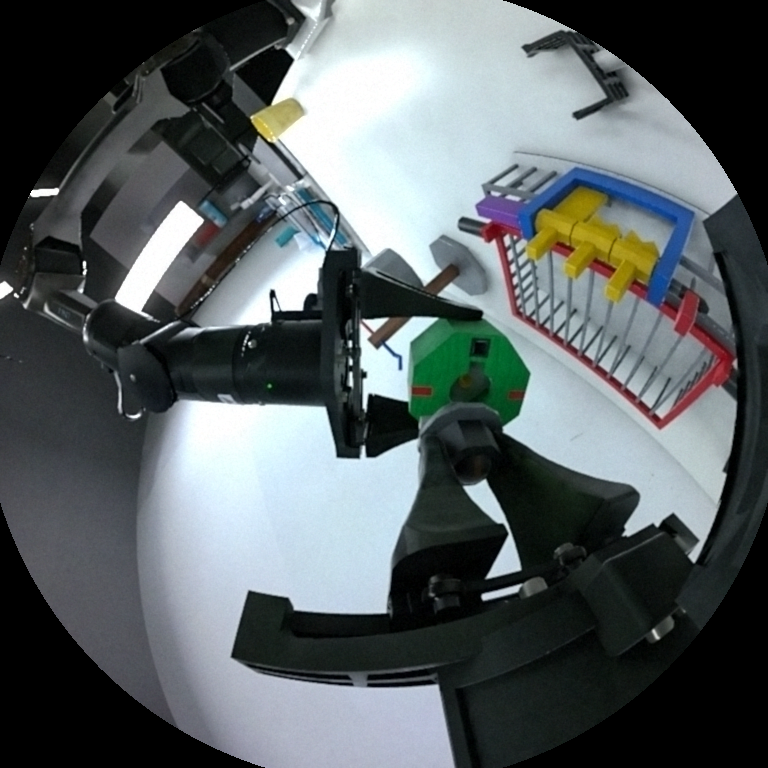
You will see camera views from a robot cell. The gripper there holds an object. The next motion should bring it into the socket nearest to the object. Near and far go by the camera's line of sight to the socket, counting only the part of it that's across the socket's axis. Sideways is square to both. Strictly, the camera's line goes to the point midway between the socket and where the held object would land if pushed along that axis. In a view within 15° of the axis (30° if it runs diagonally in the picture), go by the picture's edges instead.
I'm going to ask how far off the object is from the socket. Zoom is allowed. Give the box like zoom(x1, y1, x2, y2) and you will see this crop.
zoom(350, 300, 560, 510)
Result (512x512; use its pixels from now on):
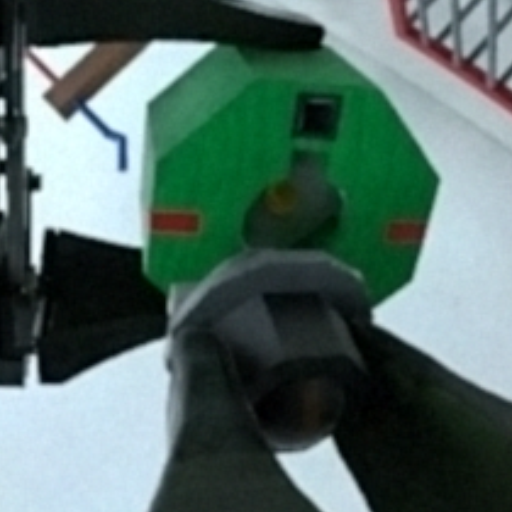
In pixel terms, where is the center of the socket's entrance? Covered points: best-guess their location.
[296, 228]
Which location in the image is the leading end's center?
[252, 290]
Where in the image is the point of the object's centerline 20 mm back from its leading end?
[278, 360]
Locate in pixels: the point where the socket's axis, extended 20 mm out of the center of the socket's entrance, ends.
[319, 276]
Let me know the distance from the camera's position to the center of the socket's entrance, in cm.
15.2 cm
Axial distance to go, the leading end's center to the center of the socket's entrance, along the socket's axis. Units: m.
0.0153 m
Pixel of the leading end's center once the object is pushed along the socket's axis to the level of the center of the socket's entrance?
[240, 252]
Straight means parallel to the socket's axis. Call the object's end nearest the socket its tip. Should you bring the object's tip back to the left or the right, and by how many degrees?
The right, 2°
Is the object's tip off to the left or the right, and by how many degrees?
The left, 2°
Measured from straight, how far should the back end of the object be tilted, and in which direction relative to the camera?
8°, toward the camera
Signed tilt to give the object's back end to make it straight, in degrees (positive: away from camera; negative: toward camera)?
-8°
